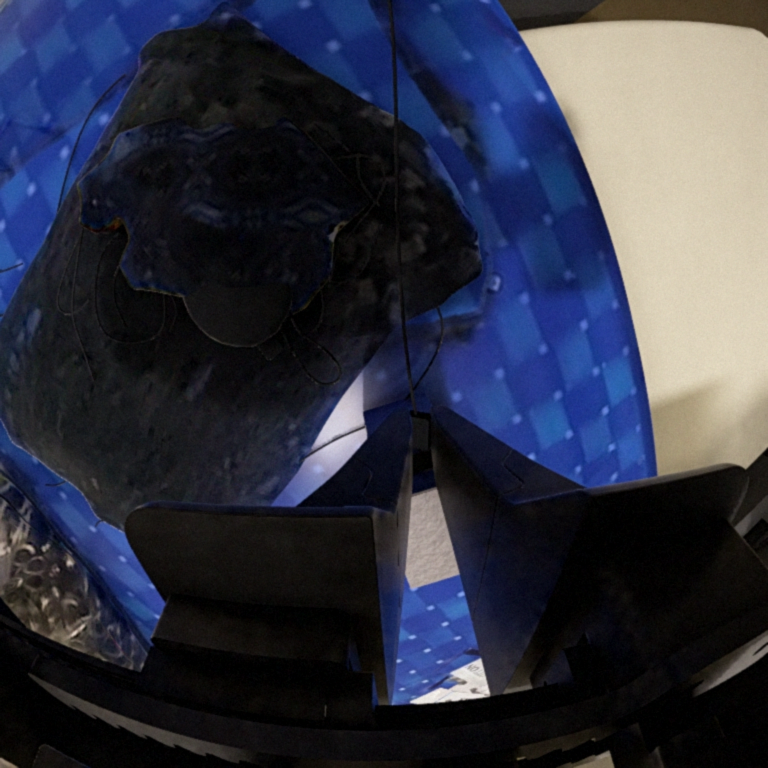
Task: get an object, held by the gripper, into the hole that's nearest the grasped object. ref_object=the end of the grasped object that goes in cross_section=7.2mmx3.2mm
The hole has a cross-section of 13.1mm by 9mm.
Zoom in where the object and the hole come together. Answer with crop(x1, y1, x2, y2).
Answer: crop(330, 340, 480, 490)
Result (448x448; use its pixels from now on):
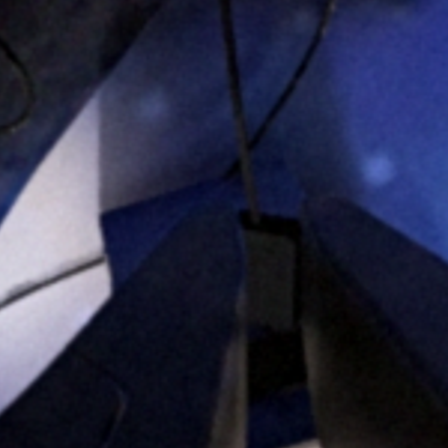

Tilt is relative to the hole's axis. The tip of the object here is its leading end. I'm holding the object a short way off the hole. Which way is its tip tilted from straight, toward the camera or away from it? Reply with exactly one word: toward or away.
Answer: away

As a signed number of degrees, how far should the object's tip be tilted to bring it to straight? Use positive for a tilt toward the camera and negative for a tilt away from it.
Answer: +4°

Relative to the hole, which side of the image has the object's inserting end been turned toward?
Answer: Left

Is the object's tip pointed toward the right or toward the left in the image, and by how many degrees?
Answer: Toward the left, 13°

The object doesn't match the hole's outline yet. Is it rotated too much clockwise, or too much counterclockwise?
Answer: It's rotated too much clockwise.

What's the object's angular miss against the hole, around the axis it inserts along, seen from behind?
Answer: 33 degrees clockwise

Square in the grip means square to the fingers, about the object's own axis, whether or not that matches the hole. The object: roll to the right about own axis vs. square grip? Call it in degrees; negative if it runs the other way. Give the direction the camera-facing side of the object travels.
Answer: -26

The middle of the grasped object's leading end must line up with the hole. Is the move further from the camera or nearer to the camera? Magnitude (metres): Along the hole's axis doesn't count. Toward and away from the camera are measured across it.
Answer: nearer, 0.0002 m
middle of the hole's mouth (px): (273, 362)
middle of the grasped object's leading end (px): (264, 321)
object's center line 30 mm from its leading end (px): (265, 25)
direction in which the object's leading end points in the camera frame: [0.04, 0.90, 0.43]
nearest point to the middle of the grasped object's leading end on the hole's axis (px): (263, 323)
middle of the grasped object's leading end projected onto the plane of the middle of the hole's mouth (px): (275, 360)
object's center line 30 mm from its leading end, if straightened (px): (185, 30)
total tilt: 13 deg
